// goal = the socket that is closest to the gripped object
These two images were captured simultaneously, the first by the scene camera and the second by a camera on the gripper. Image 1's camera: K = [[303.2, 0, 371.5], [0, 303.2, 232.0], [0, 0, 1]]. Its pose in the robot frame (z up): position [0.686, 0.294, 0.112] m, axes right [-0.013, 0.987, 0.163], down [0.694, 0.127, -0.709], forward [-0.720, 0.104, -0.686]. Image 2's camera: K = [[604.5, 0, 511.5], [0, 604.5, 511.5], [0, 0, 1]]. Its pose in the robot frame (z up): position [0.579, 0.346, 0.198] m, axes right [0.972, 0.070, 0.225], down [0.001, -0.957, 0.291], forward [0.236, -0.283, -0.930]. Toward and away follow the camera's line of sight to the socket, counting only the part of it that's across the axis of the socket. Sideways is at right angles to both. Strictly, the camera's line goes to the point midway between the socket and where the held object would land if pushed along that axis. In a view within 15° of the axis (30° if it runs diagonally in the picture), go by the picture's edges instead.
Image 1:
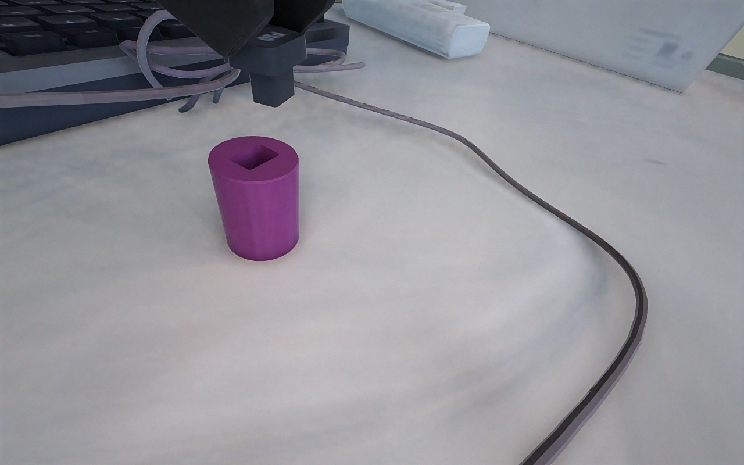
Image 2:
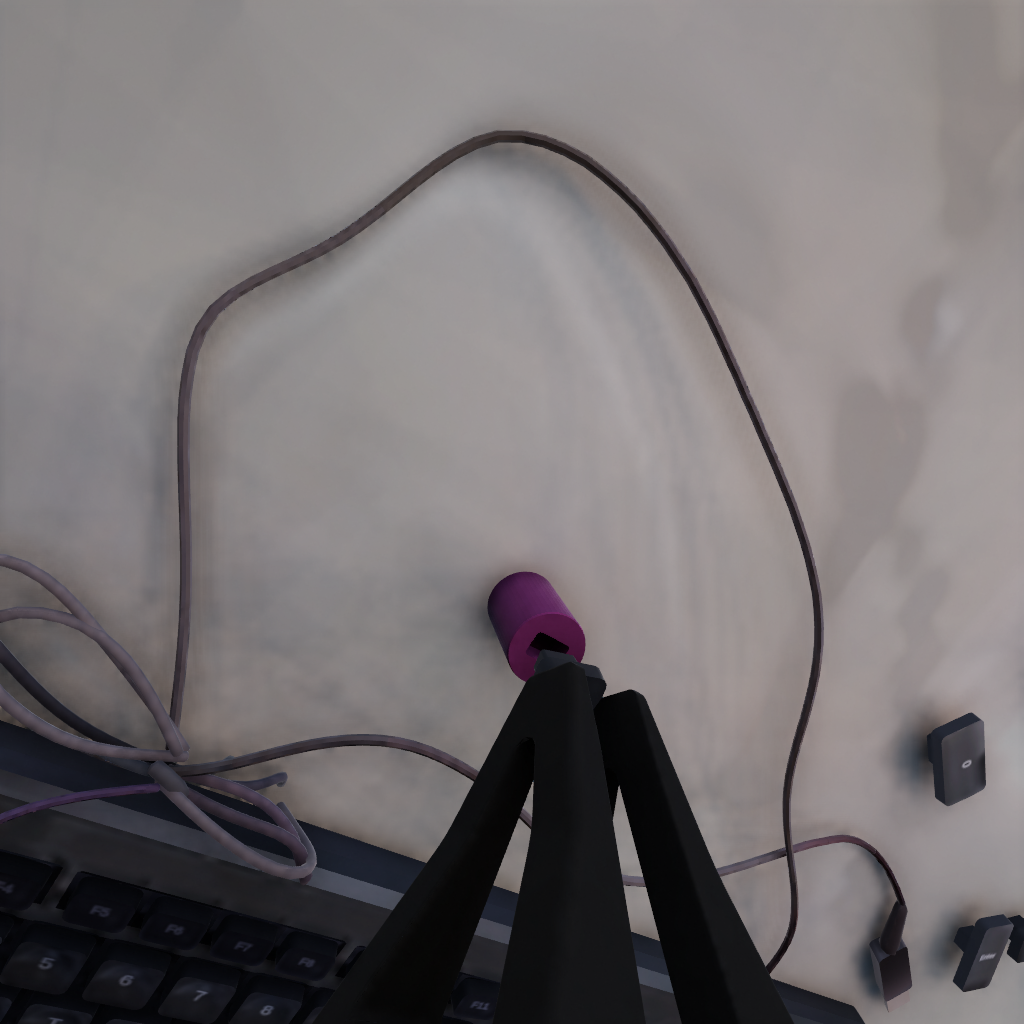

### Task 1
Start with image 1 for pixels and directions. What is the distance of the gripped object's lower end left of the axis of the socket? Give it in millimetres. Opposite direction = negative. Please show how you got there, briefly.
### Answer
Leading end at (274, 97), socket at (255, 156)
Gap along the axis ≈ 13.5 mm
Pushed straight in, it lands at (278, 153)
Its miss has a component of 23.2 px right
Scale that way ≈ 4.38 px/mm
Offset = 23.2 / 4.38 = 5.3 mm
Answer: -5.3

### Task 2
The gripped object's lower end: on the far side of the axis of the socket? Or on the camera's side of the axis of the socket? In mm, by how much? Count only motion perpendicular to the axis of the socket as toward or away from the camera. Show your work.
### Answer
Image 1: leading end at (274, 97), socket at (255, 156)
Image 2: leading end at (554, 662), socket at (547, 650)
Let g be the gap along the axis, d the offset away from image 1's camera, and s the offset to the right in image 1
s ≈ 5.3 mm
In image 1 it looks 12.2 mm out along the axis: 0.85 g + 0.52 d - 0.02 s = 12.2
In image 2 it looks -0.1 mm across the axis (right is positive): -0.97 d + 0.24 s = -0.1
Solving: g = 13.6 mm, d = 1.4 mm
Answer: far side, 1.4 mm

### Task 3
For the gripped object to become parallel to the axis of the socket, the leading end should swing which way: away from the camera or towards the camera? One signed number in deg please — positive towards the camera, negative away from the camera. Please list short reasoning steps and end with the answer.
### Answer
If it were straight, the gripped object would be seen about 68° from end-on
It's seen about 68° from end-on
Its rear end leans 68 - 68 = 0°
Answer: 0

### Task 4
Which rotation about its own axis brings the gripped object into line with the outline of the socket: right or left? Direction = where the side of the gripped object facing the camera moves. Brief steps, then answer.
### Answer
Across its leading end, its midline runs from (263, 94) to (286, 100)
Matched to the socket, that would run from (265, 93) to (284, 101)
So it's rolled about 13° right
Answer: left

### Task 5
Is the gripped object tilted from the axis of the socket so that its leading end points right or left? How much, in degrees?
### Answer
right, 3°

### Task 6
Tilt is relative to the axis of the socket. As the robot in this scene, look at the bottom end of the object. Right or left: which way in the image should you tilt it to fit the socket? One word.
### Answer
left
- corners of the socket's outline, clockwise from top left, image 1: (227, 158), (259, 144), (280, 154), (249, 170)
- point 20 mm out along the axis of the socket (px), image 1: (244, 64)
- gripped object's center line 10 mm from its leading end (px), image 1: (268, 44)
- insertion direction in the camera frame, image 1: [-0.16, 0.71, 0.69]
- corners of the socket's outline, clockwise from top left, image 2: (539, 631), (570, 647), (555, 668), (524, 653)
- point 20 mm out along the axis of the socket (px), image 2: (573, 696)
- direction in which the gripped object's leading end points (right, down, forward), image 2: [-0.24, -0.34, 0.91]
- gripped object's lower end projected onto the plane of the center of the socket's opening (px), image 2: (538, 633)
